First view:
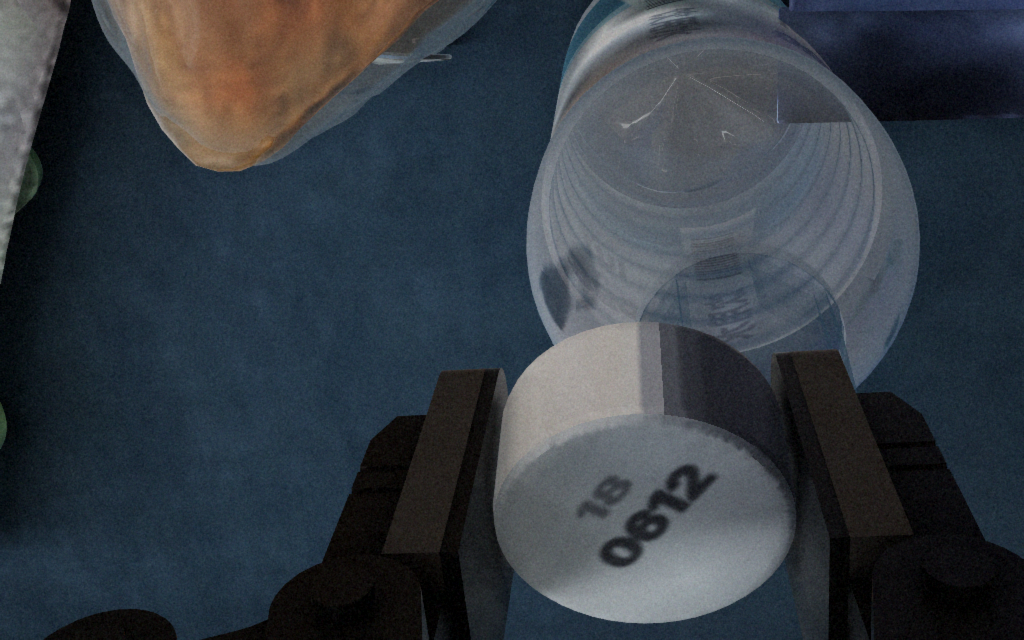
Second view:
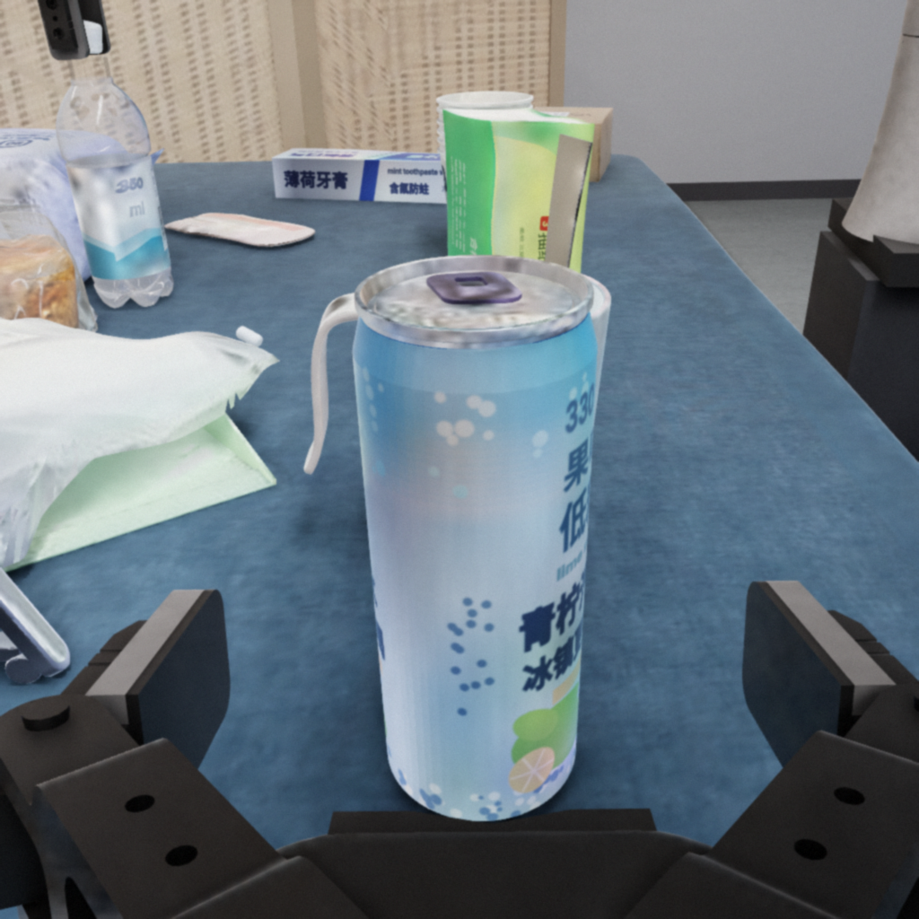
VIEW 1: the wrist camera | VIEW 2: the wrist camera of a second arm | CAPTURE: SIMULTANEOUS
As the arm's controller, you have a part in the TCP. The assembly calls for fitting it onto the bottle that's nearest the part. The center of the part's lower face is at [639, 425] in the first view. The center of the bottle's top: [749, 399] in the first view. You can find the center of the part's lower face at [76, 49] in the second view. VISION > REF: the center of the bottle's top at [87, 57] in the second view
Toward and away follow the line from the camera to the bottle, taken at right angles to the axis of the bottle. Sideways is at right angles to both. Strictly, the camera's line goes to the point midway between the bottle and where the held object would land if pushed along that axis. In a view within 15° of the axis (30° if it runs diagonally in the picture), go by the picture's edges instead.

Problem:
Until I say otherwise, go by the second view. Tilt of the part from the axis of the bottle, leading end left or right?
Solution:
Left
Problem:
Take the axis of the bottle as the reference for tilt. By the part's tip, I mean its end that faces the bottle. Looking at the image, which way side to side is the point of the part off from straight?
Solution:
Left
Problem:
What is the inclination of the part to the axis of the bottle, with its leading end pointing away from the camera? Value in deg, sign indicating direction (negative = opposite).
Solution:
4
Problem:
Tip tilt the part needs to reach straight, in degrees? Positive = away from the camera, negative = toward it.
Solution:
-4°
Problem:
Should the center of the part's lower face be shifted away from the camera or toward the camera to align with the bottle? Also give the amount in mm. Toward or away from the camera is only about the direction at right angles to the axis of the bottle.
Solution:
Away, 11 mm
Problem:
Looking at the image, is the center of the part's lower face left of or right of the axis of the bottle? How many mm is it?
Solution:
Left, 5 mm
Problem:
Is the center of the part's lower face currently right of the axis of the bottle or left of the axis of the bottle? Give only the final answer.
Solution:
Left
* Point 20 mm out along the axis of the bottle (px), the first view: [770, 500]
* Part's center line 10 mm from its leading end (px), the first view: [642, 489]
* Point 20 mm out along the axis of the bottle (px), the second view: [80, 23]
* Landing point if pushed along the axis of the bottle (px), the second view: [78, 59]
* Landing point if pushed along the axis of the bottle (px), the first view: [639, 398]
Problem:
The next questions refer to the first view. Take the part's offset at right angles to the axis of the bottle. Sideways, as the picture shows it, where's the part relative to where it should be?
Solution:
Too far left
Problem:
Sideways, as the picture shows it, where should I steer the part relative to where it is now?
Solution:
Further right
